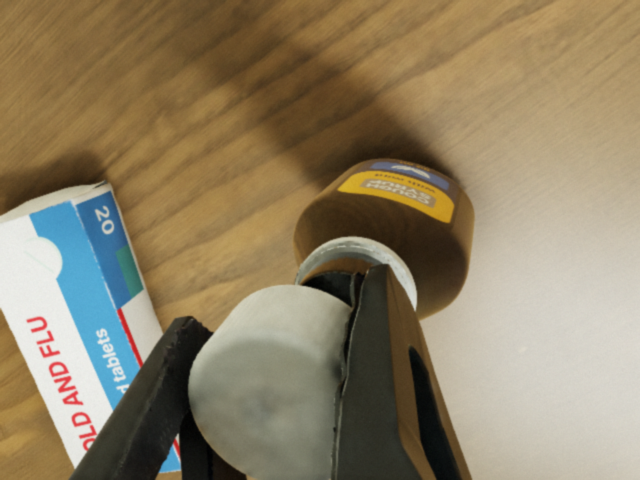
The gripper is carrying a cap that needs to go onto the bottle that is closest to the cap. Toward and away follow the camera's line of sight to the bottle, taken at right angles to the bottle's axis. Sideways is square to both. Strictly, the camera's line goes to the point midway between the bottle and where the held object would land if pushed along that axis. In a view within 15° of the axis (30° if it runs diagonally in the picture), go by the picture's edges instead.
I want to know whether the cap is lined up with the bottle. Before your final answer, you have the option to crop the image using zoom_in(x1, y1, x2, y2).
zoom_in(130, 120, 490, 480)
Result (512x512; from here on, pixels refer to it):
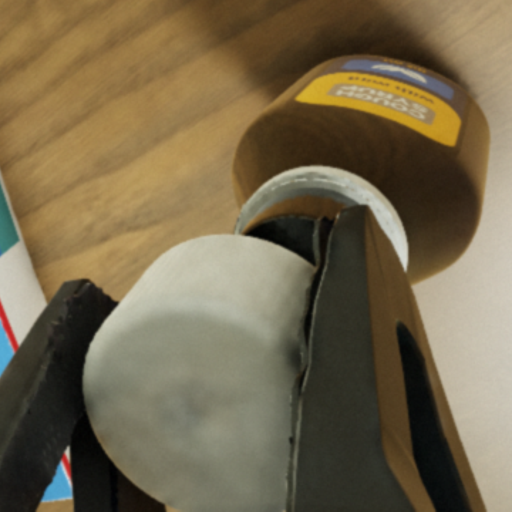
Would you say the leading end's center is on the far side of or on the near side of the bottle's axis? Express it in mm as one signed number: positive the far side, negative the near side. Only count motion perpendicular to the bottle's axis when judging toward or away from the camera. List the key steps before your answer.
Leading end at [244, 345], bottle at [298, 290]
Gap along the axis ≈ 32.0 mm
Pushed straight on, it lands at [300, 251]
Its miss has a component of 34.3 px to the near side
Scale that way ≈ 5.85 px/mm
Offset = 34.3 / 5.85 = 5.9 mm
Final answer: -5.9
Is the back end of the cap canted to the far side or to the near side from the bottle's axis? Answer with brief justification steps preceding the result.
If it were straight, the cap would be seen about 31° from end-on
It's seen about 36° from end-on
Its back end leans 36 - 31 = 5° to the far side, so its leading end points to the near side
Final answer: far side
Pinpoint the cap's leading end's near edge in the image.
[296, 252]
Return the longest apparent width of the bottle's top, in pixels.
162 px
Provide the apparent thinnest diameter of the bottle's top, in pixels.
144 px
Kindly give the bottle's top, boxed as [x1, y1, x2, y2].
[220, 214, 378, 363]
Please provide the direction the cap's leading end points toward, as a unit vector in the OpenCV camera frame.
[0.28, -0.36, 0.89]
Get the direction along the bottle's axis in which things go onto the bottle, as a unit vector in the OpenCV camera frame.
[0.25, -0.29, 0.93]
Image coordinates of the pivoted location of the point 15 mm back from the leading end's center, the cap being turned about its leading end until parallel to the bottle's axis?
[207, 406]
